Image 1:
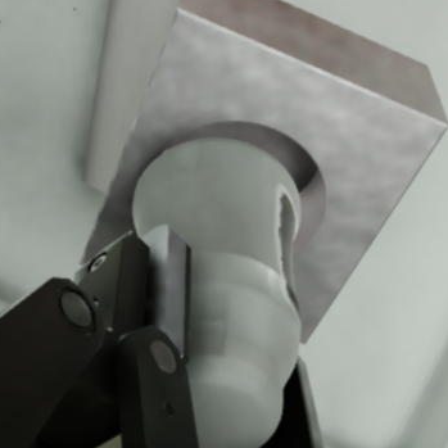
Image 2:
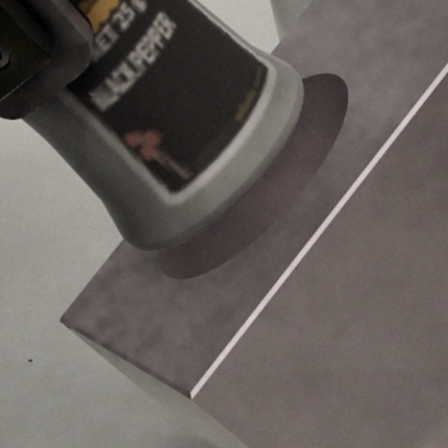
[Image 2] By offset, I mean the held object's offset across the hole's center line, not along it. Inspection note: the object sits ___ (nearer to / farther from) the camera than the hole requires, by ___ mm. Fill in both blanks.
Farther from, 4.5 mm

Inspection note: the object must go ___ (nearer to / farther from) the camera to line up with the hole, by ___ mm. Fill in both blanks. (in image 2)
Nearer to, 4.5 mm

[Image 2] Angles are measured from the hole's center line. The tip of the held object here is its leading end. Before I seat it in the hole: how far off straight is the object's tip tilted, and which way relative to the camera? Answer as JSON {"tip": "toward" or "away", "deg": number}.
{"tip": "away", "deg": 3}

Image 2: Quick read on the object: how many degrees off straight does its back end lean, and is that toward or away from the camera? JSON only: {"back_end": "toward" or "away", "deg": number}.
{"back_end": "toward", "deg": 3}

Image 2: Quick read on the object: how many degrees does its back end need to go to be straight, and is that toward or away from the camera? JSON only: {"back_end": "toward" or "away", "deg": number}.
{"back_end": "away", "deg": 3}

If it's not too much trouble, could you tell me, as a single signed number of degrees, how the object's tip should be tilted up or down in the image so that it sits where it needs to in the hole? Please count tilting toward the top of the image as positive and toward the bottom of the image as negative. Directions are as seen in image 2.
+2°

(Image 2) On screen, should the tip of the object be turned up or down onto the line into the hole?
up

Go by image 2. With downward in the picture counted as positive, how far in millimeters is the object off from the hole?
+2.4 mm

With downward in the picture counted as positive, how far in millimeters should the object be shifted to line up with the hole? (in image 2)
-2.4 mm

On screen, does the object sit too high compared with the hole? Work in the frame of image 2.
No
